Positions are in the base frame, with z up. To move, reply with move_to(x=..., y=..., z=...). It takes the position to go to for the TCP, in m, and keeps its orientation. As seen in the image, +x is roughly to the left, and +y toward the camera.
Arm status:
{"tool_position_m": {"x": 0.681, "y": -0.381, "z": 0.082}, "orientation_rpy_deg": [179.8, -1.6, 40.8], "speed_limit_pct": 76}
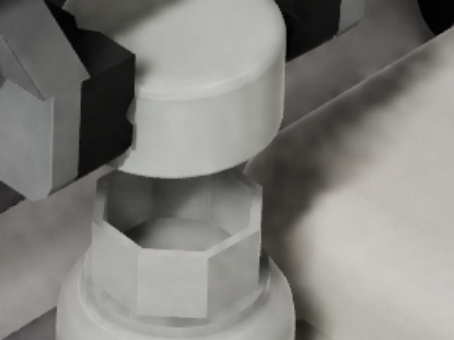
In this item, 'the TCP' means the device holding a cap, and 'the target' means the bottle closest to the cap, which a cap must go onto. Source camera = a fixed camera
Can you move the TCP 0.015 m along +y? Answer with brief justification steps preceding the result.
Now at {"x": 0.681, "y": -0.381, "z": 0.082}
Move by {"x": 0.000, "y": 0.015, "z": 0.000}
x: 0.681 + 0.000 = 0.681
y: -0.381 + 0.015 = -0.366
z: 0.082 + 0.000 = 0.082
Answer: move_to(x=0.681, y=-0.366, z=0.082)
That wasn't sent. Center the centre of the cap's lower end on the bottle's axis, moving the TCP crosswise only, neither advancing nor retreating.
move_to(x=0.679, y=-0.386, z=0.082)
